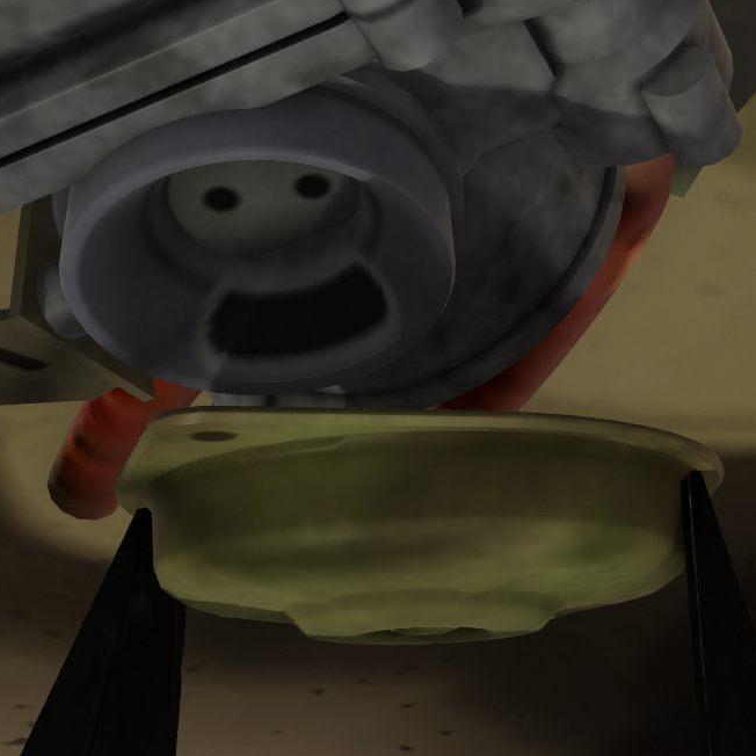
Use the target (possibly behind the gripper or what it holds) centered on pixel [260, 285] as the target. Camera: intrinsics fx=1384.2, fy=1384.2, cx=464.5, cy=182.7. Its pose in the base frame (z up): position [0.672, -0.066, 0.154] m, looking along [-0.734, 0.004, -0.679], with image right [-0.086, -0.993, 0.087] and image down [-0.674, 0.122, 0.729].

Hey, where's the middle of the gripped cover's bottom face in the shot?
(421, 487)

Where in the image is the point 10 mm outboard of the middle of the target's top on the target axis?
(259, 380)

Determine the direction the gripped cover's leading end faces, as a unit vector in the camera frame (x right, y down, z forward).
[-0.04, -0.91, 0.41]

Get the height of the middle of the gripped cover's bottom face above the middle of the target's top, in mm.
13.7 mm

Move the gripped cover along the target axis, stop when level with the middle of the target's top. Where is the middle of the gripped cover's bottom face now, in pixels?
(412, 360)

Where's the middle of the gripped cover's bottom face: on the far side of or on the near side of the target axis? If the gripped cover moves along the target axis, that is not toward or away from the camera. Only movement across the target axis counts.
Far side

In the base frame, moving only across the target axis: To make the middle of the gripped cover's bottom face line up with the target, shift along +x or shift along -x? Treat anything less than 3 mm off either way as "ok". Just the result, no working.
+x

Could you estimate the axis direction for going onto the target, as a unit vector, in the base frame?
[0.00, 0.00, -1.00]

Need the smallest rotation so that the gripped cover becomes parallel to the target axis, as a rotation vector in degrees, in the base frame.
[4, 19, 0]

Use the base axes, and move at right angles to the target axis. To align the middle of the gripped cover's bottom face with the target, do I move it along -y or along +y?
+y

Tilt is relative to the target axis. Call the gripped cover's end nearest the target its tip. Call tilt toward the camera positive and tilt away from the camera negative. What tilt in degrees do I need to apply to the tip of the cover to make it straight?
-19.0°

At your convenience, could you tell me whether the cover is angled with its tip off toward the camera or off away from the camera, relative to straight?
Toward

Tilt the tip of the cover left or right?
Left
